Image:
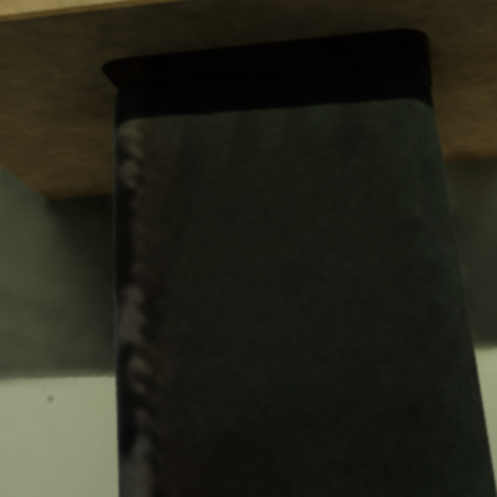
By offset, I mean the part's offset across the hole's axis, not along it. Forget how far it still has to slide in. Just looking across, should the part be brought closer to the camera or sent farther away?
closer
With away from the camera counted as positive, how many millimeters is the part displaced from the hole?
3.7 mm
